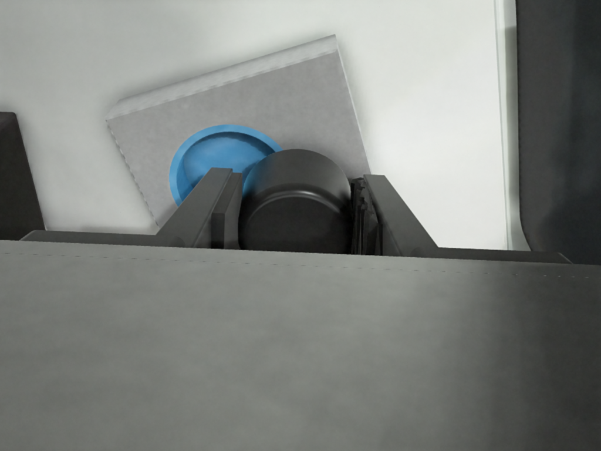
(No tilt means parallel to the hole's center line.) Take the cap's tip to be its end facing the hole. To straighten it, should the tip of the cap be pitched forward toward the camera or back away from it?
The tip should be pitched back away from the camera.
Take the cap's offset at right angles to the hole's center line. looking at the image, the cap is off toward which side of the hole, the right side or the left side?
the right side
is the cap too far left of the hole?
no
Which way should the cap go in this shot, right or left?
It should go left.
